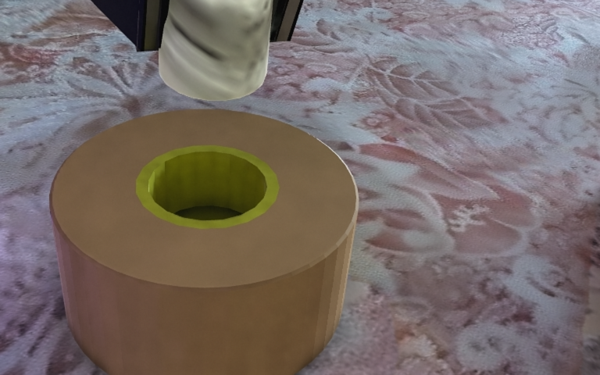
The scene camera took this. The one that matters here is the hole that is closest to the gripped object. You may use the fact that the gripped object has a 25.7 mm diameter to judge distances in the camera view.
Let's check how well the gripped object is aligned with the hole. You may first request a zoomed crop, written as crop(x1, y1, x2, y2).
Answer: crop(80, 0, 400, 320)
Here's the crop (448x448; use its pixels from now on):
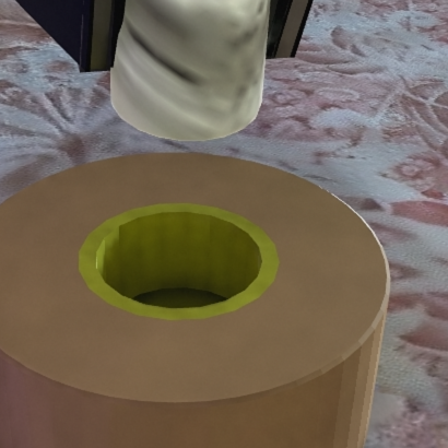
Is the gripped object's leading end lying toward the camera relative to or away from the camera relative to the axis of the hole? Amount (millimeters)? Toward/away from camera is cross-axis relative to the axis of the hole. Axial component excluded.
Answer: away, 9.8 mm
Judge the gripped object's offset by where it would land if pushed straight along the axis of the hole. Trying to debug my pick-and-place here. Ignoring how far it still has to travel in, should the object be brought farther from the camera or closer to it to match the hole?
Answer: Closer
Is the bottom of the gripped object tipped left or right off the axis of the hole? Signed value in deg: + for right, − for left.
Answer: -1
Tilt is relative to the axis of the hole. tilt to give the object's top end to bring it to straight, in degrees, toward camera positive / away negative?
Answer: -2°
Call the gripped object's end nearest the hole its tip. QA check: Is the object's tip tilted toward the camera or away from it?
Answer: The tip is tilted 2° away from the camera.
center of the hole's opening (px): (179, 257)
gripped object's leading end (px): (186, 106)
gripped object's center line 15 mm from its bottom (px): (188, 26)
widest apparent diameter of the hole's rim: 165 px
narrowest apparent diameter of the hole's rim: 95 px
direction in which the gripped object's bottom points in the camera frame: [-0.10, 0.79, 0.61]
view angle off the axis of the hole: 54°
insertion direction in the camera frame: [-0.08, 0.81, 0.58]
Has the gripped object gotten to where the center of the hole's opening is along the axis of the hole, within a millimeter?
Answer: no
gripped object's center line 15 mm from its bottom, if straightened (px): (187, 24)
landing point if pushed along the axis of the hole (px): (184, 226)
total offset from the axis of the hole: 9.9 mm
